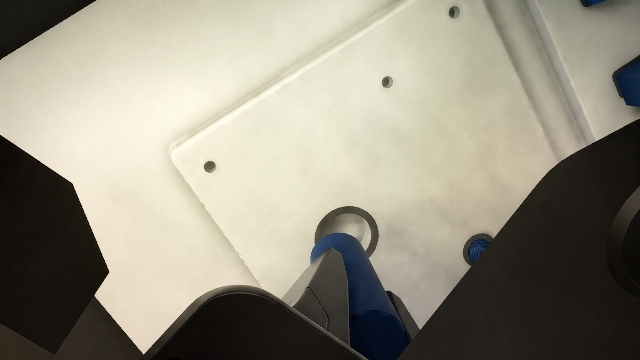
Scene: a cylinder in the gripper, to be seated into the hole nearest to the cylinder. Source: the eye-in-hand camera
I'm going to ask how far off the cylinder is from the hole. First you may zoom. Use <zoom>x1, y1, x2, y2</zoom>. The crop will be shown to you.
<zoom>230, 150, 430, 350</zoom>
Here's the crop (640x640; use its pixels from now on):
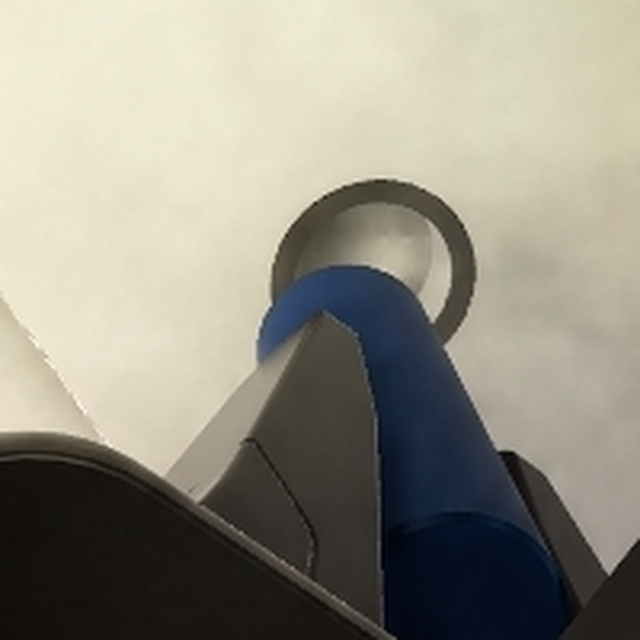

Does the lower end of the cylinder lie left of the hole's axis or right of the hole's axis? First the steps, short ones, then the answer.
Leading end at (344, 346), hole at (374, 281)
Gap along the axis ≈ 21.1 mm
Pushed straight in, it lands at (299, 270)
Its miss has a component of 75.0 px left
Scale that way ≈ 9.38 px/mm
Offset = 75.0 / 9.38 = 8.0 mm
Final answer: left

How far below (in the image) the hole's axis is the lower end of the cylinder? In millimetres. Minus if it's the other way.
-1.7

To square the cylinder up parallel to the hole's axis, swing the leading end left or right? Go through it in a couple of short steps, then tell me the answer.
Leading end at (344, 346)
30 mm back along its center line: (400, 495)
If it were straight, that would be at (429, 491)
The difference has a component of 29.6 px left
At about 12.65 px/mm, that's 29.6 / 12.65 = 2.3 mm
Its rear end leans asin(2.3 / 30) = 4° that way, so its leading end points right
Final answer: left

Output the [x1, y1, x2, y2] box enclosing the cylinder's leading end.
[256, 262, 431, 427]

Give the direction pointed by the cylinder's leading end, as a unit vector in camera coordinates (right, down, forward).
[-0.11, -0.25, 0.96]

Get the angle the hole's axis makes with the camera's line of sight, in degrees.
24
